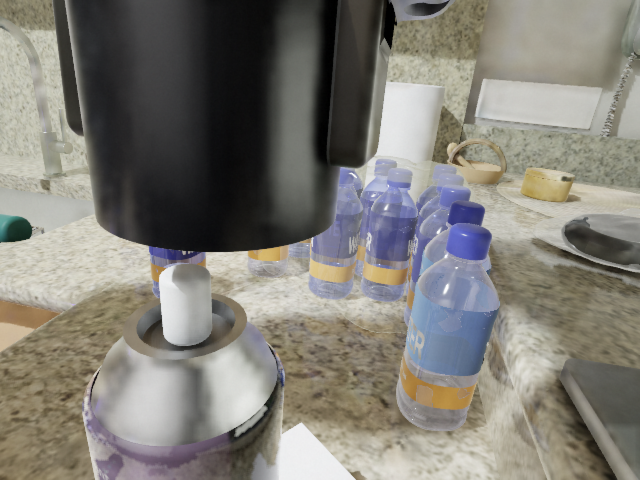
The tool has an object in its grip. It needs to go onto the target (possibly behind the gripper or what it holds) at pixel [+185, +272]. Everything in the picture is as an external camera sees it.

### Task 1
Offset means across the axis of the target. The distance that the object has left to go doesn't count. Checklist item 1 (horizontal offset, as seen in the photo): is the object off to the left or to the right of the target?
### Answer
Right

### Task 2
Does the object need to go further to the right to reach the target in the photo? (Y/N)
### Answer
N

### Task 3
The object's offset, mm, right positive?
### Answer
9 mm
